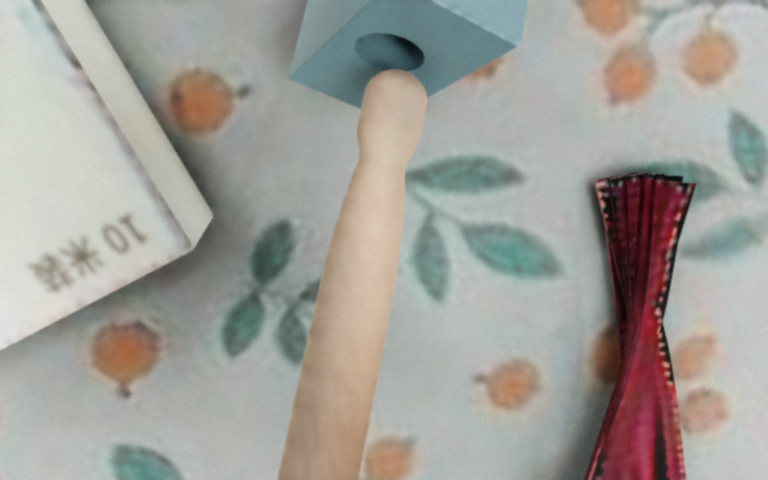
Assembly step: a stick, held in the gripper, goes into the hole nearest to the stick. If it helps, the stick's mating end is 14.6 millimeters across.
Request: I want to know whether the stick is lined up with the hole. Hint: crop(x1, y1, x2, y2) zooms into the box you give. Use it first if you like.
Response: crop(280, 0, 560, 280)
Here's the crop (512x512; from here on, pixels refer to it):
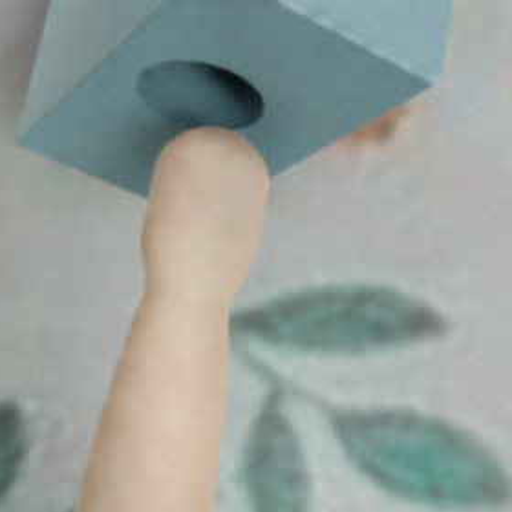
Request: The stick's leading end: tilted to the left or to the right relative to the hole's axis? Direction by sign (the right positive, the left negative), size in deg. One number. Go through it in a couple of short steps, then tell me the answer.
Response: Leading end at [220, 132]
30 mm back along its center line: [175, 356]
If it were straight, that would be at [174, 352]
The difference has a component of 1.2 px to the right
At about 8.15 px/mm, that's 1.2 / 8.15 = 0.1 mm
Its rear end leans asin(0.1 / 30) = 0° that way
Answer: 0
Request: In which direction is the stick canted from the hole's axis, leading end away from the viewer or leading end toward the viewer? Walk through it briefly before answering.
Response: If it were straight, the stick would be seen about 62° from end-on
It's seen about 65° from end-on
Its rear end leans 65 - 62 = 3° away from the viewer, so its leading end points toward the viewer
Answer: Toward
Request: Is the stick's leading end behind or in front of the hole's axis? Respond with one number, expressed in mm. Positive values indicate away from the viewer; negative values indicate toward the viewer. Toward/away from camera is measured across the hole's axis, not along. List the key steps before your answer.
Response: Leading end at [220, 132], hole at [199, 97]
Gap along the axis ≈ 2.9 mm
Pushed straight in, it lands at [225, 112]
Its miss has a component of 8.9 px away from the viewer
Scale that way ≈ 3.92 px/mm
Offset = 8.9 / 3.92 = 2.3 mm
Answer: 2.3
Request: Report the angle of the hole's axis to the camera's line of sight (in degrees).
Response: 61
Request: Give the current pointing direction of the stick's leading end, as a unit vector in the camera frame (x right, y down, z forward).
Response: [0.19, -0.96, 0.18]
